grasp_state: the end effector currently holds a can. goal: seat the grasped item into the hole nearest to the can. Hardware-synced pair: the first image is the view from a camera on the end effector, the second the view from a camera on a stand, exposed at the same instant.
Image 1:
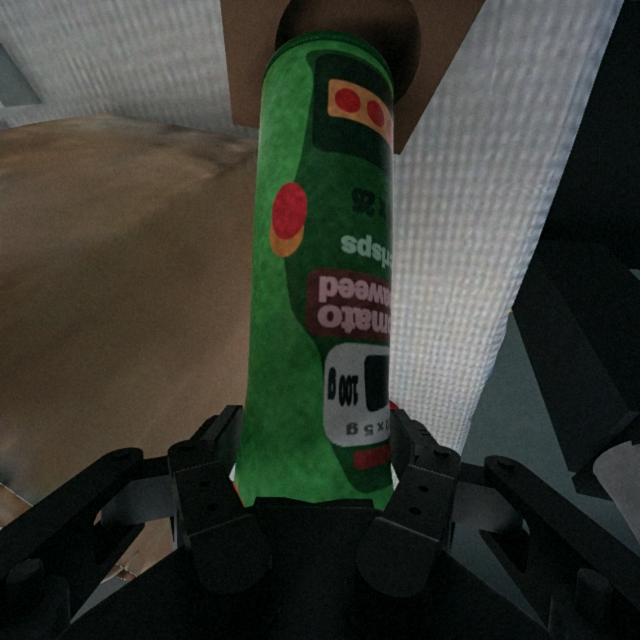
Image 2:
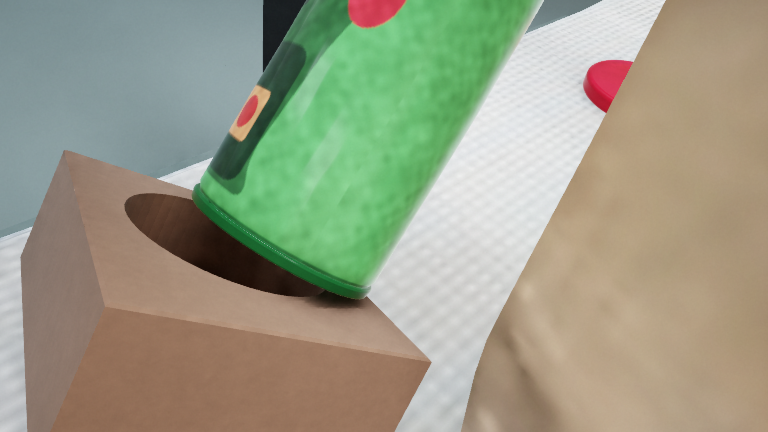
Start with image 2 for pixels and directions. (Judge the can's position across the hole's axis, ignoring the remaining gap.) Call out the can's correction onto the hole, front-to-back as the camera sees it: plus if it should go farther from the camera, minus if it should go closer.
-1 mm

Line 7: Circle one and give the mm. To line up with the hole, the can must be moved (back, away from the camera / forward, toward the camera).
Forward, toward the camera, 1 mm

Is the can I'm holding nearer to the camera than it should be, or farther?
It's farther than it should be.

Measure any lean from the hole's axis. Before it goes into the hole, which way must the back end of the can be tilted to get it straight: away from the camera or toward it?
The back end must be tilted 5° toward the camera.

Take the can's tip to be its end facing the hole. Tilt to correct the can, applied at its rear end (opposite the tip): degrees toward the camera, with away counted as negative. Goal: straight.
5°

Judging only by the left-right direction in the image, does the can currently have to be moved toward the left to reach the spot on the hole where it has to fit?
Yes

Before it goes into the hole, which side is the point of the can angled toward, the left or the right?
It's angled toward the left.

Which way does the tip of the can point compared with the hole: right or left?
Left

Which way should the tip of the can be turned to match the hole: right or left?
Right
